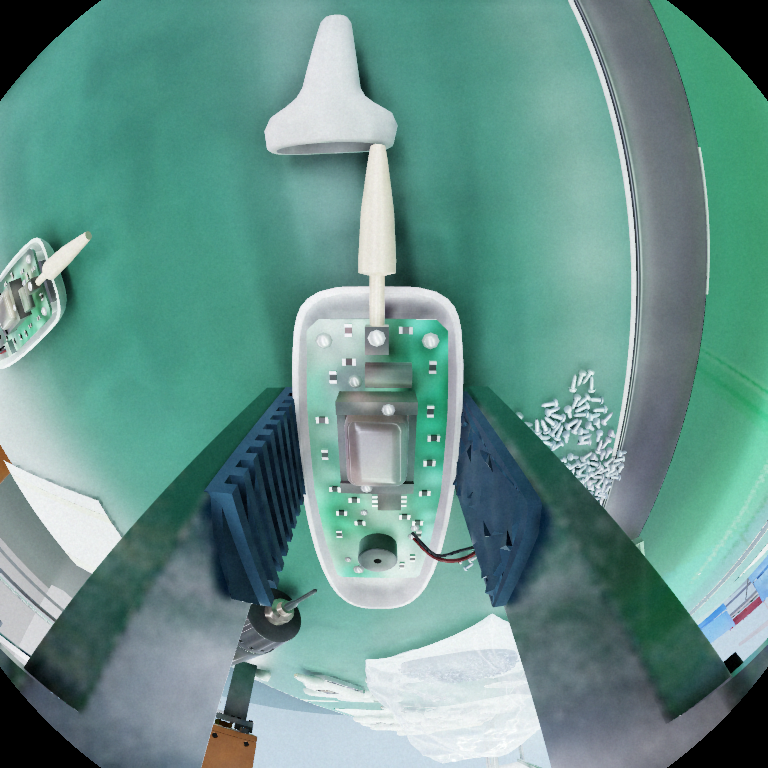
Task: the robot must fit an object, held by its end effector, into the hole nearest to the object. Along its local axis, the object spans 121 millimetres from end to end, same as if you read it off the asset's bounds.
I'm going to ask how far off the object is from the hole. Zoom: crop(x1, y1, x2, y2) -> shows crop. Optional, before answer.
crop(240, 30, 670, 460)
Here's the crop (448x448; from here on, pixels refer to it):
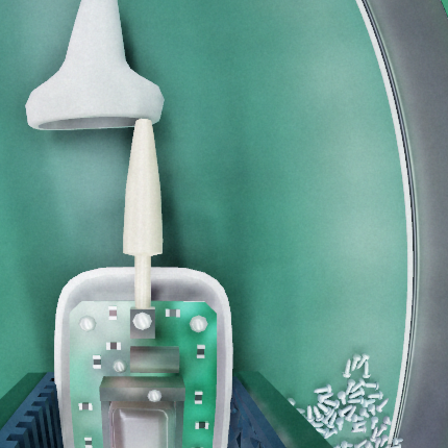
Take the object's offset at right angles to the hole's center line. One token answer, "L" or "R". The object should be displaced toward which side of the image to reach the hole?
L
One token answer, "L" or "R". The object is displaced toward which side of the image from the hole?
R
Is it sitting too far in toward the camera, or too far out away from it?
Too far in toward the camera
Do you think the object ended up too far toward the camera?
Yes
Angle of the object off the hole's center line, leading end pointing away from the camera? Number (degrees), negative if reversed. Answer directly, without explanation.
9
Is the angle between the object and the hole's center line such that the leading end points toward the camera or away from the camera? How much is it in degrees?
9° away
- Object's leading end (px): (143, 121)
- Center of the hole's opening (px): (92, 122)
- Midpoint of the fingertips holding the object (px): (143, 422)
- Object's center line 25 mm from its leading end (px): (142, 255)
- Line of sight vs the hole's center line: 76°
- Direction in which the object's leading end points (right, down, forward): [0.00, -0.95, -0.30]
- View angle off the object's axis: 66°
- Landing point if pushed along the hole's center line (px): (143, 113)
